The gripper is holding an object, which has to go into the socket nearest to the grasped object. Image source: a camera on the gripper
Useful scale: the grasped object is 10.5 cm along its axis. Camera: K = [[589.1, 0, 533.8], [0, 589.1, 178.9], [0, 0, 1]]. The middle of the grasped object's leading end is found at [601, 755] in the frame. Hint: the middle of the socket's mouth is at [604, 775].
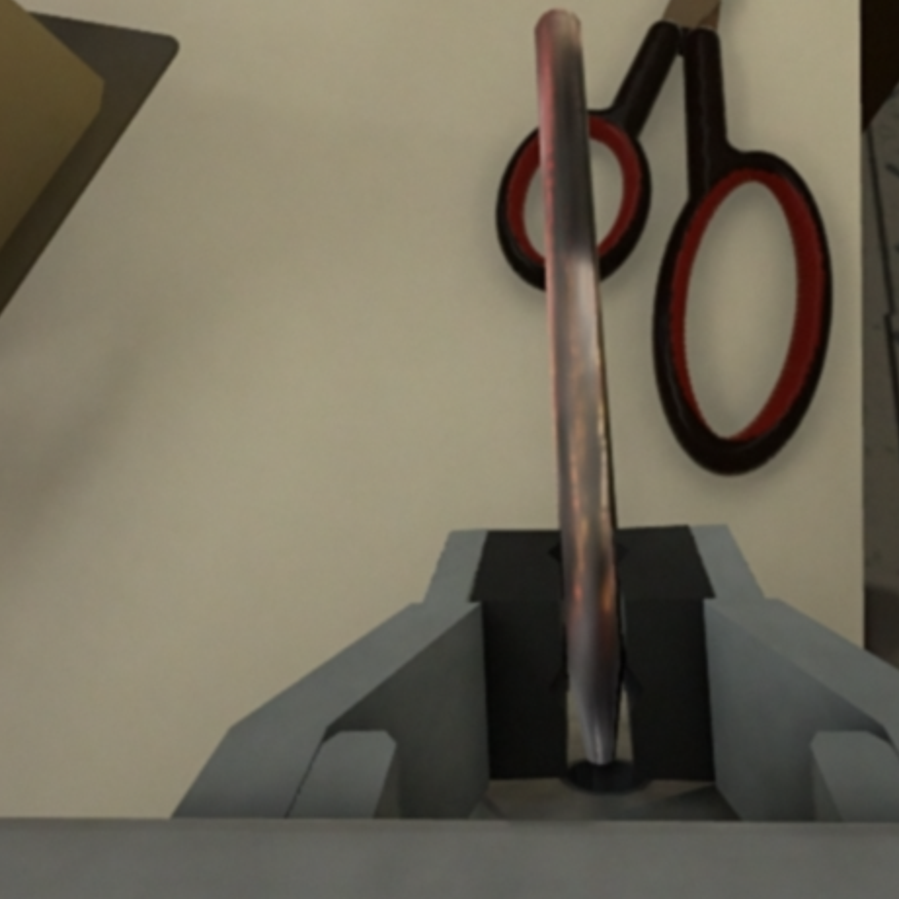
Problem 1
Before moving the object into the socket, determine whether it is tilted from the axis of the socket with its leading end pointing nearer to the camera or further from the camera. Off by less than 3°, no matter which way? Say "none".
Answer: further
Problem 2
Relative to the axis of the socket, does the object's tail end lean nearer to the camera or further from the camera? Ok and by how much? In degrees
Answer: 7.7° nearer
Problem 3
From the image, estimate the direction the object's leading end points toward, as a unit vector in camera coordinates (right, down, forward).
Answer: [0.04, 0.93, -0.36]
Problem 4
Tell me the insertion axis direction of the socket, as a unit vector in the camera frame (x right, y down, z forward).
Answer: [0.03, 0.88, -0.48]
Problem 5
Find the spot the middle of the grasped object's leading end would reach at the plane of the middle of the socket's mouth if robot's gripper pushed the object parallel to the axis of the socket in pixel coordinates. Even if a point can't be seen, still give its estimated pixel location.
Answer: [602, 773]
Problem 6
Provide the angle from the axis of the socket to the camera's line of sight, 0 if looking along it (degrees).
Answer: 73.2
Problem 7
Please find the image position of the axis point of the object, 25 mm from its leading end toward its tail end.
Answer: [586, 515]
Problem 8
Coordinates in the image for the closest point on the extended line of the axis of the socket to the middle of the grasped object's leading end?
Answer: [603, 757]
